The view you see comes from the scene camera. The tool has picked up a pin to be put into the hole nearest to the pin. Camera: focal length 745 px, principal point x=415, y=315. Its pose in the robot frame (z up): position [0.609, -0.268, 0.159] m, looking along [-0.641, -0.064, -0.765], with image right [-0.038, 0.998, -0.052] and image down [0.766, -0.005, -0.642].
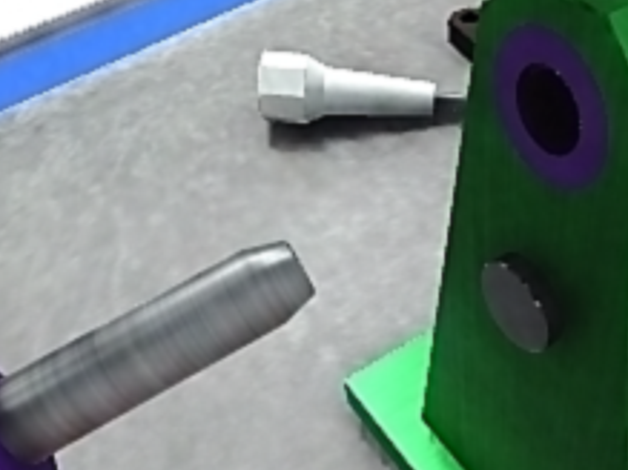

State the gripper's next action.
Swing the pin's rear end 11.1° toward the camera, pivoting on its leading end. Shift the pin 2.3 mm up in the image and 1.4 mm toward the camera. Then slide it straight in.

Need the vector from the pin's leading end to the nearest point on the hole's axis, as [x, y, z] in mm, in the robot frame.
[-0.5, -0.4, 2.7]

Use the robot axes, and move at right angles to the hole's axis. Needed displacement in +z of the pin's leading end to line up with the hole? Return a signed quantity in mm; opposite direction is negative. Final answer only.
2.7

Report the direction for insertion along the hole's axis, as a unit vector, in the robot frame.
[-0.61, 0.79, 0.01]

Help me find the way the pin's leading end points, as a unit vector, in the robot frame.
[-0.50, 0.85, 0.16]

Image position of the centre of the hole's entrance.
x=547, y=110

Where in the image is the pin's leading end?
x=301, y=266

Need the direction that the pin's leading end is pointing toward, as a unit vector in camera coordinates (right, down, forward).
[0.86, -0.49, 0.15]

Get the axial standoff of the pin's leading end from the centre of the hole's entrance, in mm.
31.1 mm

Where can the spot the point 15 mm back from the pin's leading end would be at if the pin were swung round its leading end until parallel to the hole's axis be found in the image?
x=152, y=345

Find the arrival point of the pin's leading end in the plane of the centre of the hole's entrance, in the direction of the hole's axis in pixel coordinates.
x=550, y=134

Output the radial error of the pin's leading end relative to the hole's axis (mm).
2.7 mm
